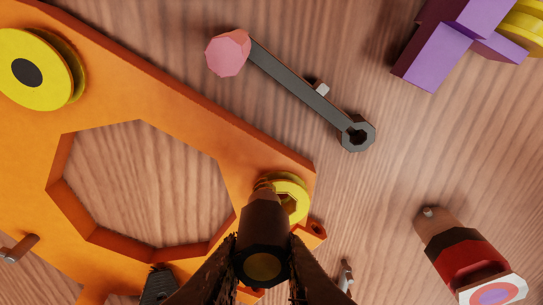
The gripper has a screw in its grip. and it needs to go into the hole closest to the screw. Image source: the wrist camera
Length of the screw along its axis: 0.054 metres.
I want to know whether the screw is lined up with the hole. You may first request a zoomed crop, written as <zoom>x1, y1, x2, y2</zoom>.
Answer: <zoom>200, 120, 360, 280</zoom>
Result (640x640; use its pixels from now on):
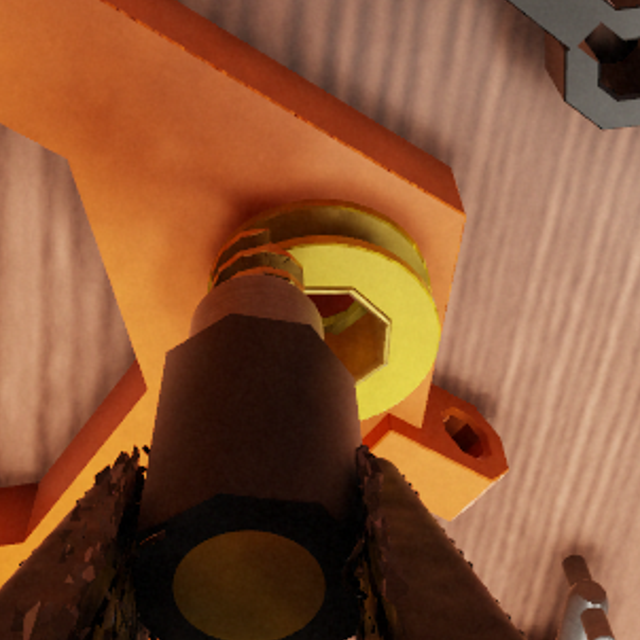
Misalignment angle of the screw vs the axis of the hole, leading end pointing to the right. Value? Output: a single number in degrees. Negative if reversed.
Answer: 0.1
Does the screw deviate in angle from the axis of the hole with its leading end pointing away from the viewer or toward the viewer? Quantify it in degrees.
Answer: away, 5.9°
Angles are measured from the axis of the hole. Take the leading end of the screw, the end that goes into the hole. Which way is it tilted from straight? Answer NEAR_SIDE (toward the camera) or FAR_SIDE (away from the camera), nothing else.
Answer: FAR_SIDE
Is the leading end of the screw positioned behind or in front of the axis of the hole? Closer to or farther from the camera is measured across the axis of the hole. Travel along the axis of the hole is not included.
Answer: in front
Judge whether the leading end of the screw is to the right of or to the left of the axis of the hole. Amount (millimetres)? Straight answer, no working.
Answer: left, 8.4 mm
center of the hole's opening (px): x=321, y=343
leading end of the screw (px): x=258, y=264
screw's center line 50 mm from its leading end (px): x=250, y=556
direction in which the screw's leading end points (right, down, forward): [-0.01, -0.39, 0.92]
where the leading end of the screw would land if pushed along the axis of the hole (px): x=258, y=261
